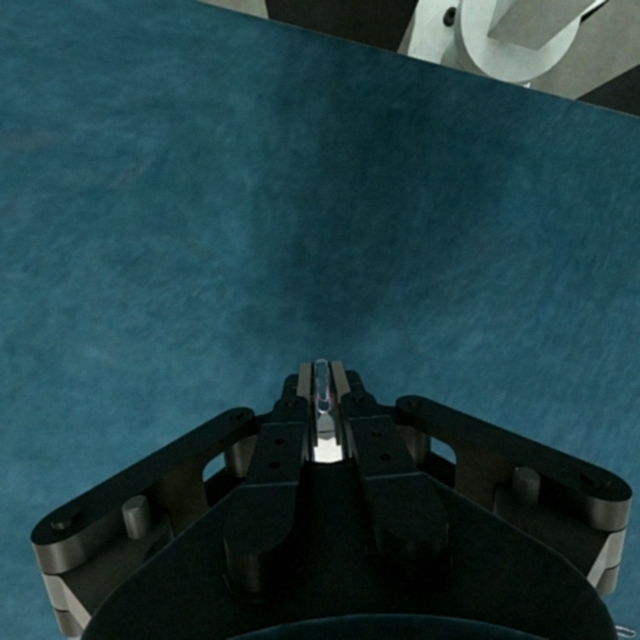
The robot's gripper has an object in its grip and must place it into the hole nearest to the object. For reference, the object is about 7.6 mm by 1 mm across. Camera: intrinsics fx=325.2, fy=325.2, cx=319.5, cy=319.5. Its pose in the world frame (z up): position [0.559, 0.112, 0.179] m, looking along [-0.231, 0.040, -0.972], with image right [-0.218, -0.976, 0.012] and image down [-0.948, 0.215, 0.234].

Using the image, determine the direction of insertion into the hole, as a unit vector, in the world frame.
[-0.99, 0.14, 0.00]

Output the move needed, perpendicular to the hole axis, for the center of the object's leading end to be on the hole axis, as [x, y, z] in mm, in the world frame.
[0.0, -0.3, -6.7]

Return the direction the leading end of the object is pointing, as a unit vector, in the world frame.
[-0.99, 0.16, -0.01]

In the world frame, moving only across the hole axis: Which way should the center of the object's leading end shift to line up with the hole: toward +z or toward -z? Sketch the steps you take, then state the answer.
Move to the right ≈ 0.4 mm, along [-0.14, -0.99, -0.02]
Move away from the viewer ≈ 6.7 mm, along [0.00, 0.02, -1.00]
z: 0.4 × -0.02 + 6.7 × -1.0 = -6.7 mm
So: -z

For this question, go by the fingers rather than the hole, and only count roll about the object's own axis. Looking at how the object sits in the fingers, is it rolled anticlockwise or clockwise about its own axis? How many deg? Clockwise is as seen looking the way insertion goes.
Hard to tell from this view: probably between 25° clockwise and 5° anticlockwise. I'd look again from closer, or from another side.

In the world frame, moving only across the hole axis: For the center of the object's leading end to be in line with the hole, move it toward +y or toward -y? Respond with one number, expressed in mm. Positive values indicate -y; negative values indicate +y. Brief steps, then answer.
Move to the right ≈ 0.4 mm, along [-0.14, -0.99, -0.02]
Move away from the viewer ≈ 6.7 mm, along [0.00, 0.02, -1.00]
y: 0.4 × -0.99 + 6.7 × 0.02 = -0.3 mm
So: 0.3

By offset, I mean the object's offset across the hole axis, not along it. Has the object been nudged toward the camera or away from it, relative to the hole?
Toward it

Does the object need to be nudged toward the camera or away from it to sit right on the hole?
Away from it
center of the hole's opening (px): x=326, y=431
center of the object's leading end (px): x=324, y=413
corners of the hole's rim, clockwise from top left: x=318, y=431, x=334, y=429, x=334, y=432, x=318, y=433
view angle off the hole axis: 57°
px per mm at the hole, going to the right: 1.9
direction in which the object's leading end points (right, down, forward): [0.06, 0.97, 0.24]
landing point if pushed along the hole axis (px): x=326, y=439
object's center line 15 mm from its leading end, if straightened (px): x=321, y=385
